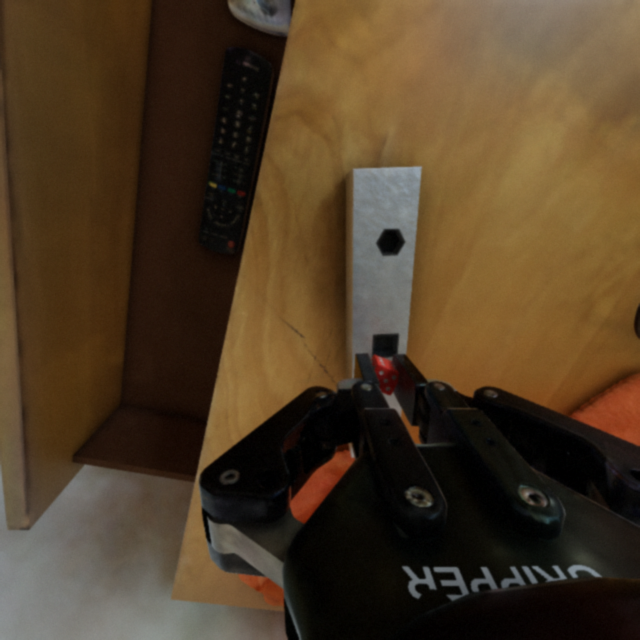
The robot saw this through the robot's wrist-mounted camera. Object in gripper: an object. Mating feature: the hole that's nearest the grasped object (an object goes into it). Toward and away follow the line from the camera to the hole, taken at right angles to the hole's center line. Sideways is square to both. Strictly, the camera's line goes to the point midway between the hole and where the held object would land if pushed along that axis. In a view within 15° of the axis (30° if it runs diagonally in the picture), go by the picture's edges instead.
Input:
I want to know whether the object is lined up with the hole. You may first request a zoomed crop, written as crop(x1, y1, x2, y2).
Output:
crop(320, 320, 420, 420)
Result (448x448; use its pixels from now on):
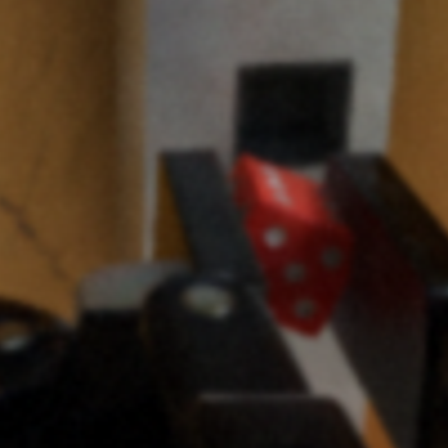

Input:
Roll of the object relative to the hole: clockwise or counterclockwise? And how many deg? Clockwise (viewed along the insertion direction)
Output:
Clockwise, 25°

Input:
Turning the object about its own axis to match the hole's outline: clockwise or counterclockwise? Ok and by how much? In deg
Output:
Counterclockwise, 25°

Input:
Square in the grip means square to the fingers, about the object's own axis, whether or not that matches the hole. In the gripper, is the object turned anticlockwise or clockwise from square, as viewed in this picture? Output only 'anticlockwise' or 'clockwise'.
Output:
clockwise

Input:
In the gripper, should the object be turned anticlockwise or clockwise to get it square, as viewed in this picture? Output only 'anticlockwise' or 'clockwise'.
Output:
anticlockwise

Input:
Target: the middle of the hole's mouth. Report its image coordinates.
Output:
[293, 116]

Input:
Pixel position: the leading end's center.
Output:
[267, 218]

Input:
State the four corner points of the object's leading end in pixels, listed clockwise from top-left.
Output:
[240, 151], [341, 190], [292, 283], [193, 245]

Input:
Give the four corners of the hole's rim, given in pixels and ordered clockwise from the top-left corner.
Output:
[241, 70], [349, 64], [343, 161], [238, 167]

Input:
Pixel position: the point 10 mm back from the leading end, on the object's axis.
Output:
[283, 255]

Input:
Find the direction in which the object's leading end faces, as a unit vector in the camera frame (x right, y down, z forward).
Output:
[0.00, -0.29, 0.96]

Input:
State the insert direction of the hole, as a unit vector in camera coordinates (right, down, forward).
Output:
[-0.05, -0.36, 0.93]
